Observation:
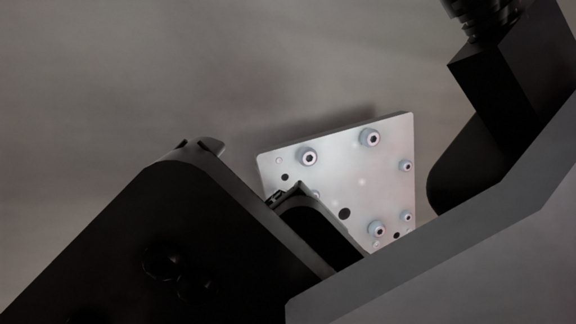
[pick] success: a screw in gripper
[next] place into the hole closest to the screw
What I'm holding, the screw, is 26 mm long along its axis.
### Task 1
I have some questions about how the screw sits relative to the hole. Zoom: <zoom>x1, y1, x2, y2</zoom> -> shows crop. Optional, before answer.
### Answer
<zoom>230, 140, 330, 240</zoom>
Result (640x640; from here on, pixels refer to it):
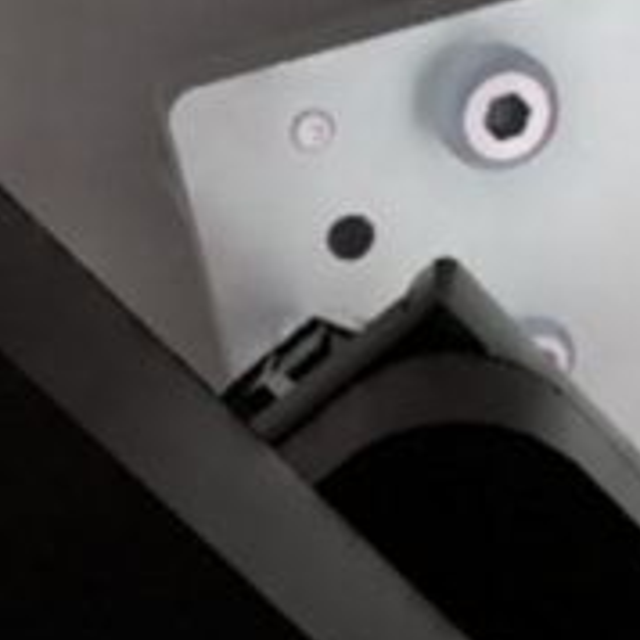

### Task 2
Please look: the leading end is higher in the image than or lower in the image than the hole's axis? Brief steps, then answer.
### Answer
Leading end at (299, 327), hole at (351, 237)
Gap along the axis ≈ 1.3 mm
Pushed straight in, it lands at (296, 322)
Its miss has a component of 78.6 px toward the bottom of the picture
Scale that way ≈ 9.14 px/mm
Offset = 78.6 / 9.14 = 8.6 mm
Final answer: lower

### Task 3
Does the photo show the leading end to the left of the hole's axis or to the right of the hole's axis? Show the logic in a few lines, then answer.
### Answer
Leading end at (299, 327), hole at (351, 237)
Gap along the axis ≈ 1.3 mm
Pushed straight in, it lands at (296, 322)
Its miss has a component of 56.2 px to the left
Scale that way ≈ 9.64 px/mm
Offset = 56.2 / 9.64 = 5.8 mm
Final answer: left

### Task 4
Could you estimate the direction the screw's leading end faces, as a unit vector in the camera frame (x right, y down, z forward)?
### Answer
[-0.18, -0.15, 0.97]

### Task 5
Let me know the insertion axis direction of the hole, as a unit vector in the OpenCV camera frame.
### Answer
[-0.28, -0.30, 0.91]

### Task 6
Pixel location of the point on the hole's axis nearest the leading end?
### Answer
(354, 242)

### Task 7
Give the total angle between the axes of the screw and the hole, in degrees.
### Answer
11
